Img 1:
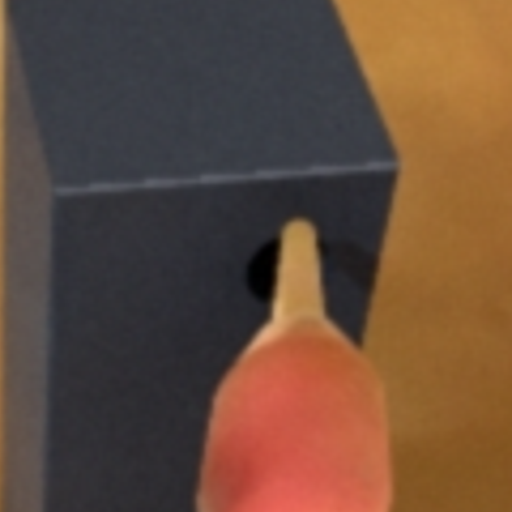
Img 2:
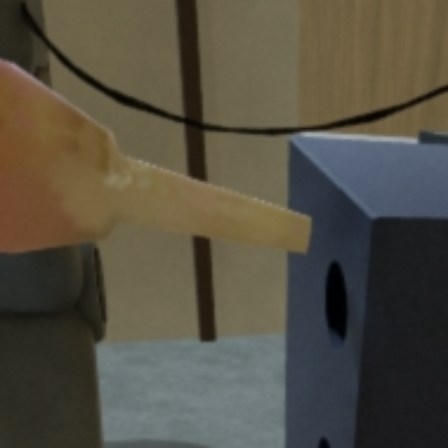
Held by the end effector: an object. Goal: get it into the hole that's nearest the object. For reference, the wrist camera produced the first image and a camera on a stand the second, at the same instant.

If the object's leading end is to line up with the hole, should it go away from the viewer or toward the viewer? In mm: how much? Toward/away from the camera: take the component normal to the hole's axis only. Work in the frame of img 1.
away, 7.1 mm
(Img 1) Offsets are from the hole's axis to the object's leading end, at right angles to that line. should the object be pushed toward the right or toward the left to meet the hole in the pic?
toward the left
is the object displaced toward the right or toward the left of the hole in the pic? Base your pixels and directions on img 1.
toward the right
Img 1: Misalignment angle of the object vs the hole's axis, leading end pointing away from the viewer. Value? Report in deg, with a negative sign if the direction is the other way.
12
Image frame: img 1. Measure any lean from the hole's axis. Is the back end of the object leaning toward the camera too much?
Yes
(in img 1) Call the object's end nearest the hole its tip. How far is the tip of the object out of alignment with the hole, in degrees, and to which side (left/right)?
10 degrees, right
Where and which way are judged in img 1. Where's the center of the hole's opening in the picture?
[288, 270]
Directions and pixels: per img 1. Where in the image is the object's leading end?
[298, 235]
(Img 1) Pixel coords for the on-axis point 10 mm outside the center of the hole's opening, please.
[313, 342]
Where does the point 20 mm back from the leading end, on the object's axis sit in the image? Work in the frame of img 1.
[302, 367]
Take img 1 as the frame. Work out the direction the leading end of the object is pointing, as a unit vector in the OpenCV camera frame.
[0.03, -0.71, 0.71]
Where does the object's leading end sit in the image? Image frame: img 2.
[309, 235]
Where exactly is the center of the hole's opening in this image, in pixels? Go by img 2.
[335, 306]
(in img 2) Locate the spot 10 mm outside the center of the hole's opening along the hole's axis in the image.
[242, 308]
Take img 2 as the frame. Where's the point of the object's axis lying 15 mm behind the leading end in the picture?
[154, 202]
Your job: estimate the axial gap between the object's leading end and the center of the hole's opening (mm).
3.0 mm
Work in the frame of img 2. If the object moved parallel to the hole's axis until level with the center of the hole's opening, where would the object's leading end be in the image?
[337, 235]
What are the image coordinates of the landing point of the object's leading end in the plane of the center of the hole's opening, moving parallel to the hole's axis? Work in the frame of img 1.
[291, 213]
